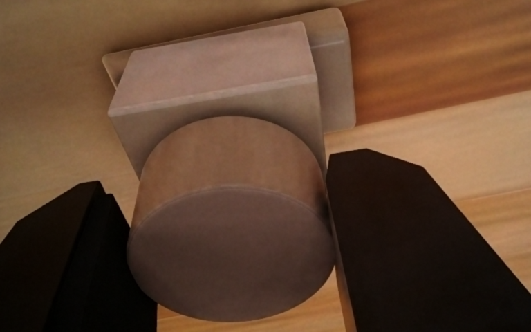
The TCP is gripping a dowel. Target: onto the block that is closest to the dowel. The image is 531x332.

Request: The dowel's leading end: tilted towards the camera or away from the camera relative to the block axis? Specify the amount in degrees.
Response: away, 3.3°
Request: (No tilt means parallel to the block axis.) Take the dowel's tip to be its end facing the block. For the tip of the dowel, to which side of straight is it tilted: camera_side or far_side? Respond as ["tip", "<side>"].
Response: ["tip", "far_side"]
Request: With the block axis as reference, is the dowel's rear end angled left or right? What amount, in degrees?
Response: left, 0.8°
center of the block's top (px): (232, 172)
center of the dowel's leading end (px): (232, 188)
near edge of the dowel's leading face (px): (230, 113)
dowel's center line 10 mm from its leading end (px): (232, 238)
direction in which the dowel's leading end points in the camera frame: [-0.05, -0.64, 0.77]
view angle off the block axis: 43.8°
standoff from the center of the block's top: 0.3 cm
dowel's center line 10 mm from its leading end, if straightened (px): (233, 241)
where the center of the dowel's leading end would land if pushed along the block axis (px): (232, 174)
